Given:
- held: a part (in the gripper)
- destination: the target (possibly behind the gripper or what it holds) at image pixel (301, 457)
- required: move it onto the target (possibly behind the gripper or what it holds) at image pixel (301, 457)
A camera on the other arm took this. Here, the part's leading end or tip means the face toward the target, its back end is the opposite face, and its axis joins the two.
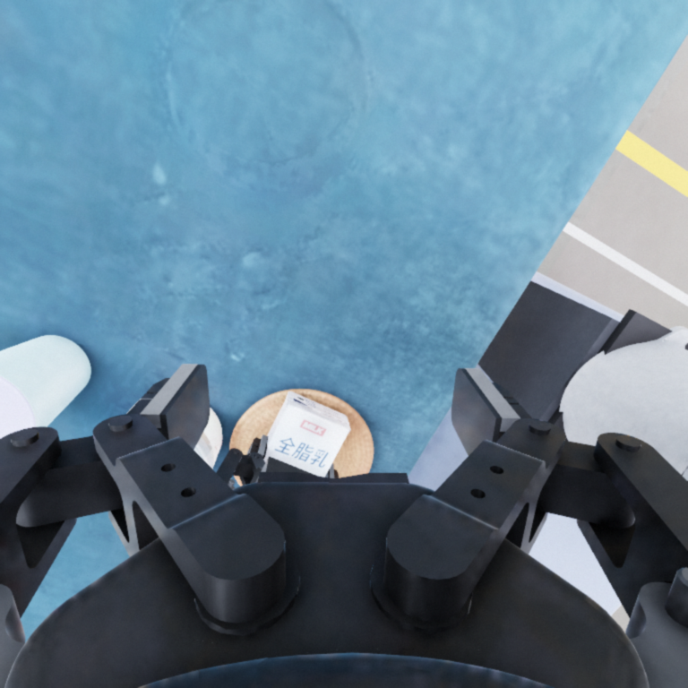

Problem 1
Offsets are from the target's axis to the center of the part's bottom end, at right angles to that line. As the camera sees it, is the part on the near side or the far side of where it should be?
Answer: the near side
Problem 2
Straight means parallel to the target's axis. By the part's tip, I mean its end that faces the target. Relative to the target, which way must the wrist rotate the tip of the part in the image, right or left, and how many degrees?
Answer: Right, 3 degrees
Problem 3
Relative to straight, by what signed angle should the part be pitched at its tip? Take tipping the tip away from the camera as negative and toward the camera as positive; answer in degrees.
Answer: +8°
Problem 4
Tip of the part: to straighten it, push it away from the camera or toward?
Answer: Toward
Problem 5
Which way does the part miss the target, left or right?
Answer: left
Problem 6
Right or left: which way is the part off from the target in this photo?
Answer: It's off to the left.
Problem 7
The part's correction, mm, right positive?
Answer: 7.3 mm
